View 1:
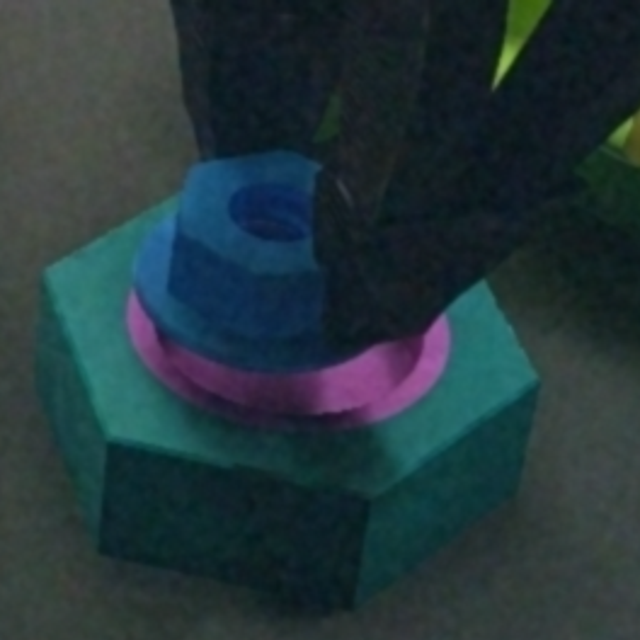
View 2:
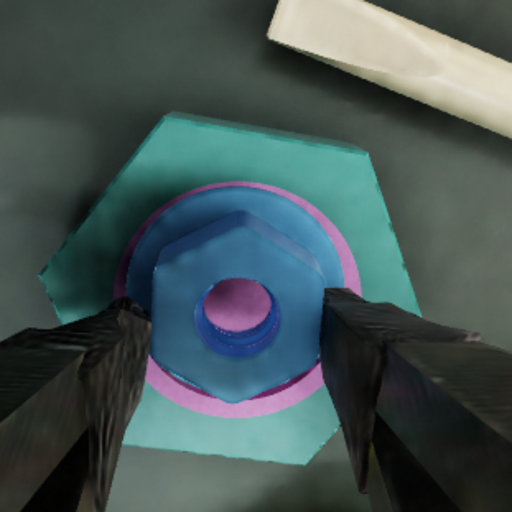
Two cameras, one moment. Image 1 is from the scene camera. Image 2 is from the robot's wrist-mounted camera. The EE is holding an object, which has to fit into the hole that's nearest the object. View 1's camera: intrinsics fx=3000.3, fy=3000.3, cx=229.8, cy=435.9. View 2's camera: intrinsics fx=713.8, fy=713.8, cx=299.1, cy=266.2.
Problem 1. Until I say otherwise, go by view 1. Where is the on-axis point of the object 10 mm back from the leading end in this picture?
(273, 229)

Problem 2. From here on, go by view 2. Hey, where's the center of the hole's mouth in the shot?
(239, 304)

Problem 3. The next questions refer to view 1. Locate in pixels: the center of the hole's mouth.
(288, 323)

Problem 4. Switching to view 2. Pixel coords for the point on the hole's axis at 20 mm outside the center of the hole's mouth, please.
(240, 346)

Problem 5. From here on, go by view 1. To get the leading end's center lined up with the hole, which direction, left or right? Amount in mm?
3.7 mm right

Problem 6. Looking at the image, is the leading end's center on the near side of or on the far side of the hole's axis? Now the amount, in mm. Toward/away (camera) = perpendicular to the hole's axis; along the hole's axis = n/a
2.8 mm to the near side

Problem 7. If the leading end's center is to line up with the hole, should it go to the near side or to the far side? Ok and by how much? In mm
2.8 mm to the far side

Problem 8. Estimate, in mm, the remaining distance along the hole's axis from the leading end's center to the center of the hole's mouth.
7.1 mm

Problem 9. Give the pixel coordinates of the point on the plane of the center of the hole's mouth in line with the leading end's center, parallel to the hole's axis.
(259, 332)

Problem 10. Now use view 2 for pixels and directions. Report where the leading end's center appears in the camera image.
(236, 291)

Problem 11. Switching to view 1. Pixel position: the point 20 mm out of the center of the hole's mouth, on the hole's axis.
(305, 202)

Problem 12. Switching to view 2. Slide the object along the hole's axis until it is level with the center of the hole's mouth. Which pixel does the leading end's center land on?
(236, 279)

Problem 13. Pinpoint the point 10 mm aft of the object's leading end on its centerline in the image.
(237, 311)

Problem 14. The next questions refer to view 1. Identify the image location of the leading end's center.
(264, 290)
